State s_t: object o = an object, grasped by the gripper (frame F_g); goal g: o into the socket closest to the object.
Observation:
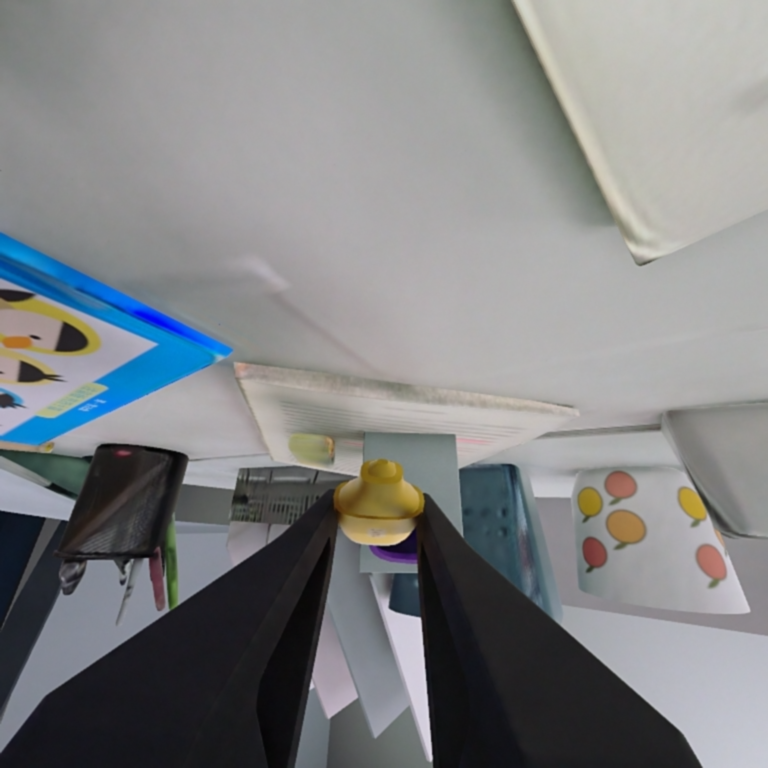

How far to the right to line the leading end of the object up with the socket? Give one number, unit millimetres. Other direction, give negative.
16.3
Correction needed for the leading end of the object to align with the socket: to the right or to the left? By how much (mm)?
Right, 16.3 mm
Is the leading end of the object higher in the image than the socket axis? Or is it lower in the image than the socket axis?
Higher
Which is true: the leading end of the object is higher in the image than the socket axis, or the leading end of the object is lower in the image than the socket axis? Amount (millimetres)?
Higher, 3.8 mm
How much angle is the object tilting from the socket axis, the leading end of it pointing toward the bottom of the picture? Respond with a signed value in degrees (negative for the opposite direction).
9
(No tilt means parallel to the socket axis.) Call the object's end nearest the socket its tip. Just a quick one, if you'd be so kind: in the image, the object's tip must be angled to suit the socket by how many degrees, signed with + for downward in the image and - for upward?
-9°
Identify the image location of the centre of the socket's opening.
(409, 539)
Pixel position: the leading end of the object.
(375, 531)
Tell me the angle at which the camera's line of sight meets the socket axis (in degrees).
8 degrees
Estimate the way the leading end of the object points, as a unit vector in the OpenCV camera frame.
[-0.03, 0.52, 0.86]
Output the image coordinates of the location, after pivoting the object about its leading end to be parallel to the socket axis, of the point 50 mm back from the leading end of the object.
(380, 537)
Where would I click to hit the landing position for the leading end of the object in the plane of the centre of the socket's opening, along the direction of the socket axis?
(375, 530)
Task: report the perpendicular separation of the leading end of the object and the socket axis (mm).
16.7 mm
